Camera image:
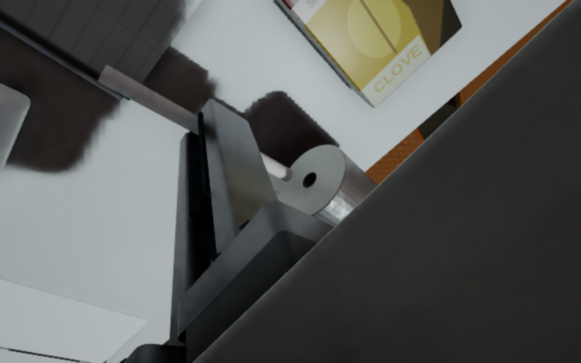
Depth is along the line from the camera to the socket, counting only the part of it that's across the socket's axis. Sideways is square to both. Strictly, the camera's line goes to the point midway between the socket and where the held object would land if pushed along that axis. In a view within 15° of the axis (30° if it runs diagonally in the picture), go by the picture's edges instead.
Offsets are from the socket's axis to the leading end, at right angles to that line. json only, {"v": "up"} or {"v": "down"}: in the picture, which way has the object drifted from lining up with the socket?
{"v": "down"}

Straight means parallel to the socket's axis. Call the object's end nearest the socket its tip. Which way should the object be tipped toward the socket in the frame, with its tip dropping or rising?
dropping

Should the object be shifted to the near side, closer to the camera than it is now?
Yes
